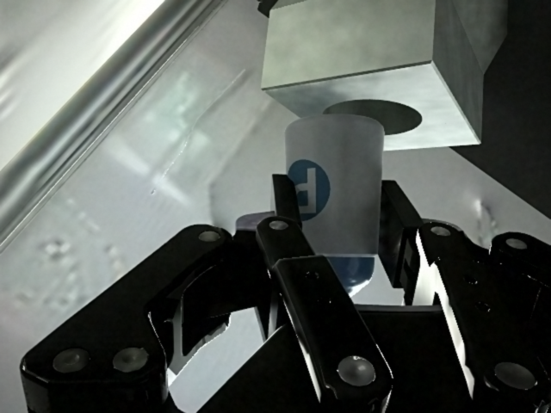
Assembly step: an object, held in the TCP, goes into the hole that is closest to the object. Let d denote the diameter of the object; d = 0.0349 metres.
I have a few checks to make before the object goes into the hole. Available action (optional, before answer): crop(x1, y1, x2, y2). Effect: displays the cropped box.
crop(200, 30, 480, 310)
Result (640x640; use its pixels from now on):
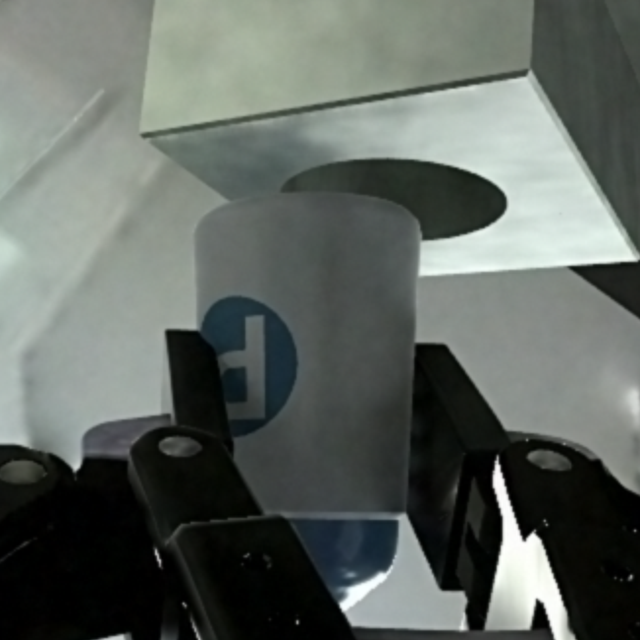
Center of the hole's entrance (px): (390, 203)
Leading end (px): (305, 218)
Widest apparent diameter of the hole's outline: 229 px
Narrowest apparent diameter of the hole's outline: 83 px
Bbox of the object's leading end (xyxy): [195, 186, 418, 244]
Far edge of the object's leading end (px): (306, 244)
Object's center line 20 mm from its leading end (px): (304, 347)
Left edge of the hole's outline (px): (278, 197)
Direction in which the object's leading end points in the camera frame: [0.01, -1.00, 0.09]
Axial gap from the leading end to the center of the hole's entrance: 5.5 mm
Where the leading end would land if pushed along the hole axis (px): (308, 184)
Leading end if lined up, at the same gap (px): (388, 237)
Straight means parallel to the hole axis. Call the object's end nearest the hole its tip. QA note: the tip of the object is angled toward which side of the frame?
Left
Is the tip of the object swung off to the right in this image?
No.
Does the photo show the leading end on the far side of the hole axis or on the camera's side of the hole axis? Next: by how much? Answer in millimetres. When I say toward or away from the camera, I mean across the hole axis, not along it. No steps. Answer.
6.2 mm to the camera's side
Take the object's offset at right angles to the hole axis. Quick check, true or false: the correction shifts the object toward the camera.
False
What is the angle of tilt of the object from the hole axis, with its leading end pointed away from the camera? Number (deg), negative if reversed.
-5
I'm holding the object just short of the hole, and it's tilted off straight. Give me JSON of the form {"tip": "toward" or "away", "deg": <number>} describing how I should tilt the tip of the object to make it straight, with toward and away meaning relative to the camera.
{"tip": "away", "deg": 5}
